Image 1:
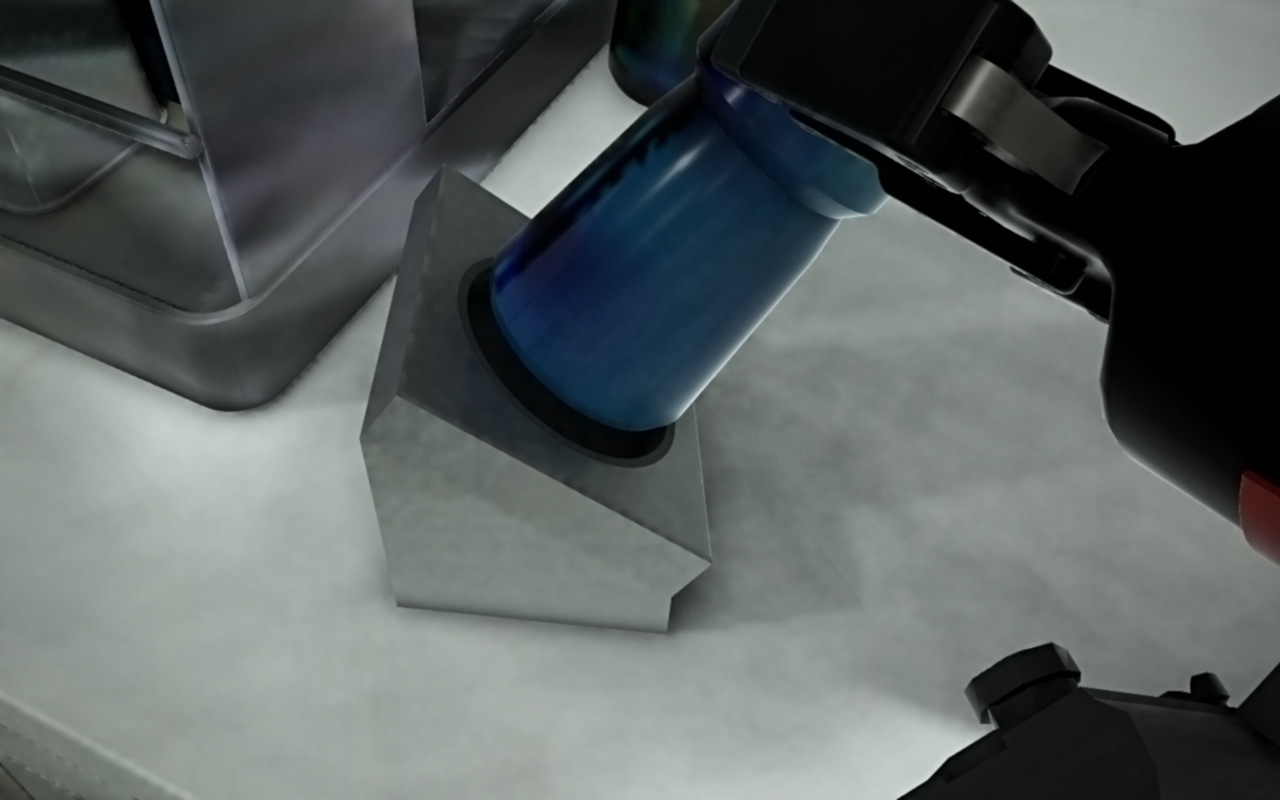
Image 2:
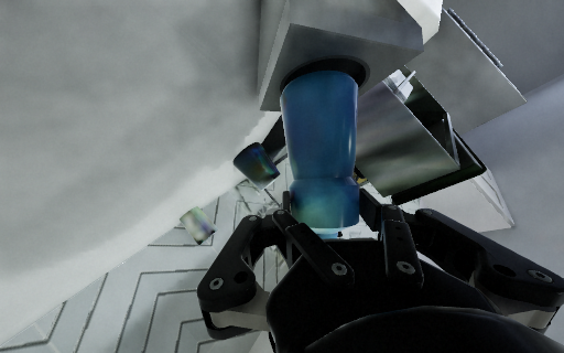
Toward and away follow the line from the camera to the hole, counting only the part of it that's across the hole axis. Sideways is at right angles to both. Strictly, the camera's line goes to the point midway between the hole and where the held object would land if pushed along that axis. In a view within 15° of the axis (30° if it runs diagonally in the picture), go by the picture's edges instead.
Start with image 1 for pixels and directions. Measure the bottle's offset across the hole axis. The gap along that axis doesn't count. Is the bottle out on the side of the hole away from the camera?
Yes
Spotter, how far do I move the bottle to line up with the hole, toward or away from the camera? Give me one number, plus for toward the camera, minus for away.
+7.3 mm
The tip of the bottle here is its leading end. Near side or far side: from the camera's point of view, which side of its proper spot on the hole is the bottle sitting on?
Far side
